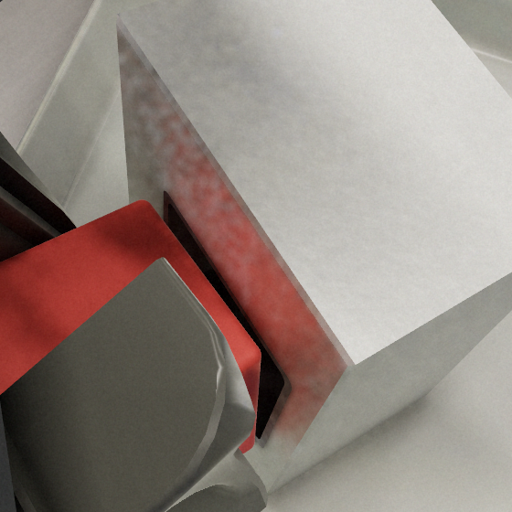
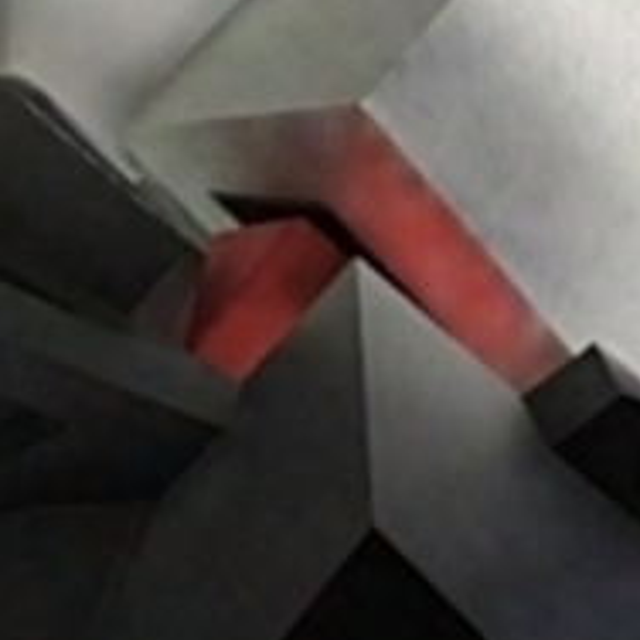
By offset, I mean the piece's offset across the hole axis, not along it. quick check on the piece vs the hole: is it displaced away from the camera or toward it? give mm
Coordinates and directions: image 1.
toward the camera, 3.7 mm

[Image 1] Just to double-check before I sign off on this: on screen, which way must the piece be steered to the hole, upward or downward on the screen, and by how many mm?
Downward, 1.5 mm

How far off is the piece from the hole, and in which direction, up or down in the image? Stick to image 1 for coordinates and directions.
1.5 mm up
